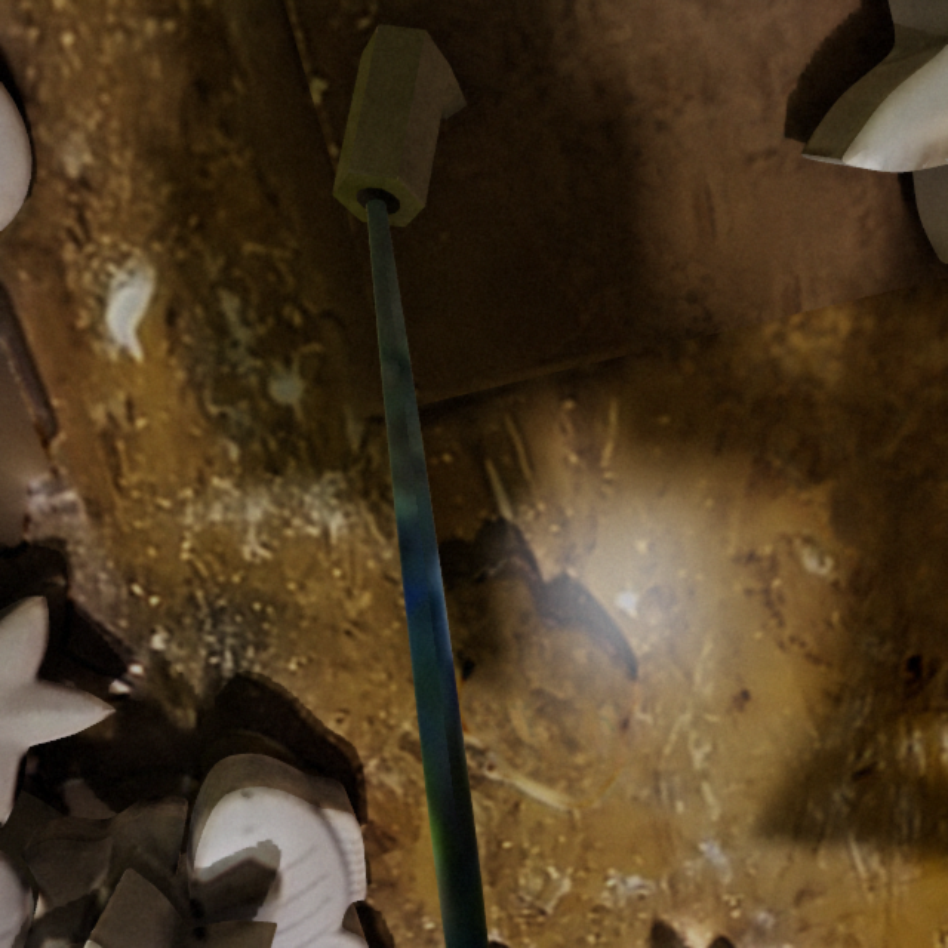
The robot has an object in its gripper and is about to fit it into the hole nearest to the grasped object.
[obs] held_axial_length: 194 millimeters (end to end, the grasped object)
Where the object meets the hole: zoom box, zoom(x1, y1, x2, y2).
zoom(240, 100, 520, 380)
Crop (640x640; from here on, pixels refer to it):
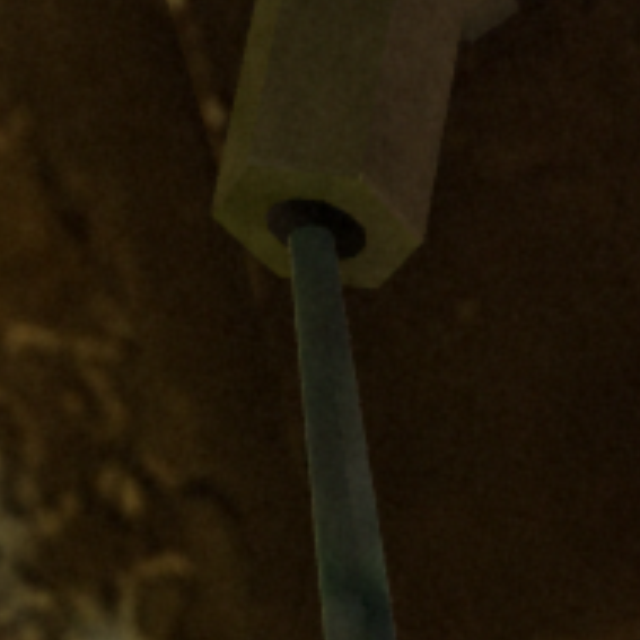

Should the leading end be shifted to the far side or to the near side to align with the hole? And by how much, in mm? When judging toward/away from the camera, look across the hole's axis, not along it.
2.1 mm to the far side

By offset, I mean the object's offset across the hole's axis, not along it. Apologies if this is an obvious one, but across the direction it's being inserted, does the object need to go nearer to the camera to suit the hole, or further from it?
further

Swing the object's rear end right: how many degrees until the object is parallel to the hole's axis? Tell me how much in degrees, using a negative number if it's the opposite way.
-16
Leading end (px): (311, 237)
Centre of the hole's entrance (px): (316, 230)
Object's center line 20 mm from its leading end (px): (340, 477)
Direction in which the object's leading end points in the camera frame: [-0.14, -0.98, 0.16]
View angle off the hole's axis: 58°
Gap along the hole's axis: 2.1 mm
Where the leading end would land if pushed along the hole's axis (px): (315, 214)
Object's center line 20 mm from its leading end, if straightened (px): (265, 471)
